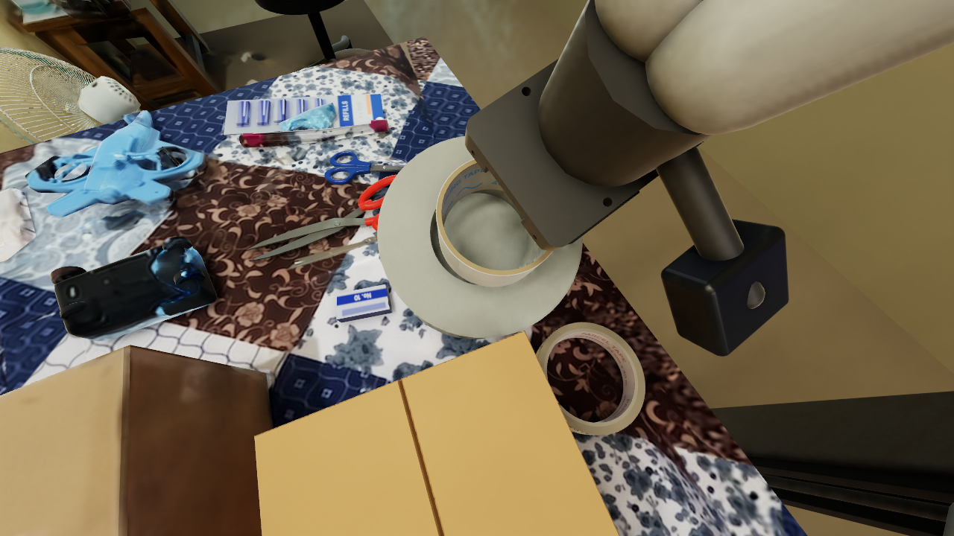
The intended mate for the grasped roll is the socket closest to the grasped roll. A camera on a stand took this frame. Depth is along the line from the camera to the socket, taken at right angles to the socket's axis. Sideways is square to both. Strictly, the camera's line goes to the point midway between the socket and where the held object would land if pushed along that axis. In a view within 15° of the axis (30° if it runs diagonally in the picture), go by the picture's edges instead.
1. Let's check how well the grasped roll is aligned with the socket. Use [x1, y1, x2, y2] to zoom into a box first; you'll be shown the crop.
[410, 170, 610, 370]
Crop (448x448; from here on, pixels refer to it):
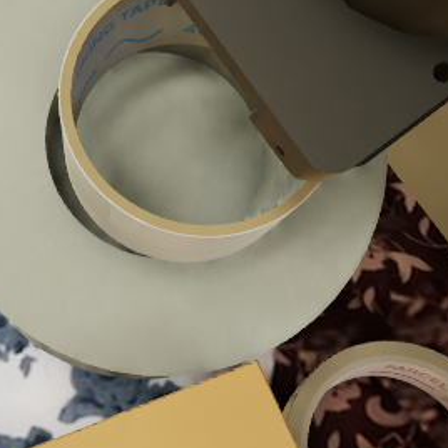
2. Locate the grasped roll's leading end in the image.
(184, 145)
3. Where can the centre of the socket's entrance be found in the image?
(165, 140)
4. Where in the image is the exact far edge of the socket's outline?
(223, 45)
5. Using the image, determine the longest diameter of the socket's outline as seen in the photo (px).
237 px
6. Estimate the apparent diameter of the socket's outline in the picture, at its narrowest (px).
228 px
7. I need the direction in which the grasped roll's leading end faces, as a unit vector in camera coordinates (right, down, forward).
[-0.08, 0.21, 0.97]
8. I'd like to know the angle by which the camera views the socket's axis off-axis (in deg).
15°
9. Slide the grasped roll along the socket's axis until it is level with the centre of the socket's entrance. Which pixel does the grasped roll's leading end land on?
(181, 148)
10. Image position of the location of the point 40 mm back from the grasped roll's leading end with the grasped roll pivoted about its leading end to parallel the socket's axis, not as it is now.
(204, 114)
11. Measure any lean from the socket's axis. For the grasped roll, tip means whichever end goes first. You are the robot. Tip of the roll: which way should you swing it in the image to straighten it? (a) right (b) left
b
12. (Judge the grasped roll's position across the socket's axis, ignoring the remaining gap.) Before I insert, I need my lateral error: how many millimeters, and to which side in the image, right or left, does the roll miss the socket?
7 mm, right
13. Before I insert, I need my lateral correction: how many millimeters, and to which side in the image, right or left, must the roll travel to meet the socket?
7 mm, left
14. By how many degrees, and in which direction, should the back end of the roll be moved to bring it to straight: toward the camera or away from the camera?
4°, toward the camera
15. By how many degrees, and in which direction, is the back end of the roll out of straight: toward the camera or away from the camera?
4°, away from the camera
